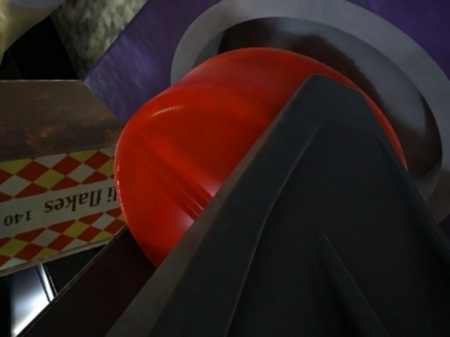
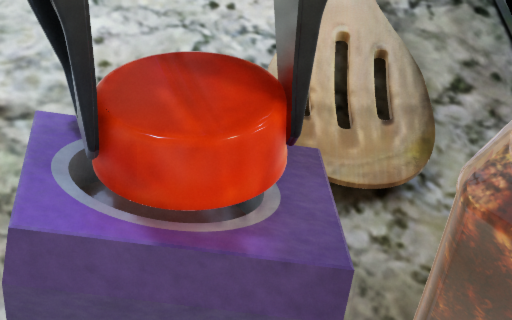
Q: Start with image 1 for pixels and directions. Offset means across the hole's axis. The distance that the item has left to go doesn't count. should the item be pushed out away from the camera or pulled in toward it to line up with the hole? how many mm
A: pulled in toward the camera, 6.0 mm
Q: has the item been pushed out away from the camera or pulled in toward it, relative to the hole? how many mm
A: pushed out away from the camera, 6.0 mm
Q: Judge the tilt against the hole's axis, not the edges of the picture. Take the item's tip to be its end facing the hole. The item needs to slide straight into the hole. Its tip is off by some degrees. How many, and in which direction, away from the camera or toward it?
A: 12 degrees, away from the camera.
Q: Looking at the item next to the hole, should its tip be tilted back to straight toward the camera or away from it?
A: Its tip should be tilted back toward the camera.
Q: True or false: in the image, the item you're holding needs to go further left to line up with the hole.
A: False
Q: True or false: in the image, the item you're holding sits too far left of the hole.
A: True
